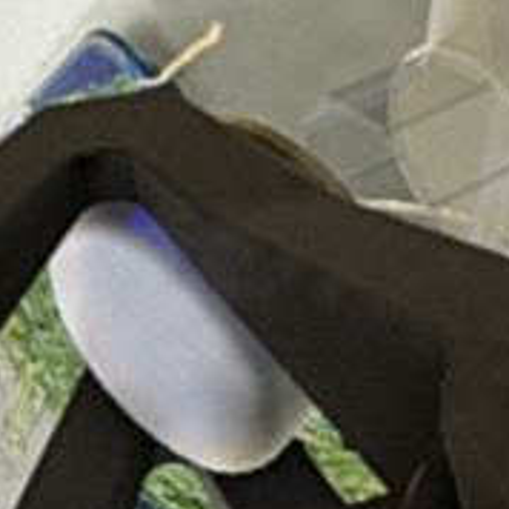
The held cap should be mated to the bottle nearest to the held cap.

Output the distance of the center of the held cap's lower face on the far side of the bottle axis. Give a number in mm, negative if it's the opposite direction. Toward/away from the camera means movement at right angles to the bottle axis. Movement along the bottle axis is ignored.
-0.1
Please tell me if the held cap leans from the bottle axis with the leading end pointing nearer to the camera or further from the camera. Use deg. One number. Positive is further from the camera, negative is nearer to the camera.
14.5
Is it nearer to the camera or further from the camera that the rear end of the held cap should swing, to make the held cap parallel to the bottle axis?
Further
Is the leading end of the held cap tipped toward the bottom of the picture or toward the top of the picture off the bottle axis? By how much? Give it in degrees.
Up, 12.7°
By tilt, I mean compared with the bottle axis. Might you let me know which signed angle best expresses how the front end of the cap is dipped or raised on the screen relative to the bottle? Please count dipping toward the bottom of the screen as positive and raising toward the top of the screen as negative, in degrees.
-12.7°
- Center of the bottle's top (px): [362, 203]
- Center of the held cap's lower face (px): [267, 251]
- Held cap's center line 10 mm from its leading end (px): [205, 305]
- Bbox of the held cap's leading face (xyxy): [155, 114, 400, 377]
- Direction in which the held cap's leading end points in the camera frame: [0.66, -0.48, 0.58]
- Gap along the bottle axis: 12.7 mm
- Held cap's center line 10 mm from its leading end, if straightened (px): [185, 290]
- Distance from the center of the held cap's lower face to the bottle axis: 0.3 mm
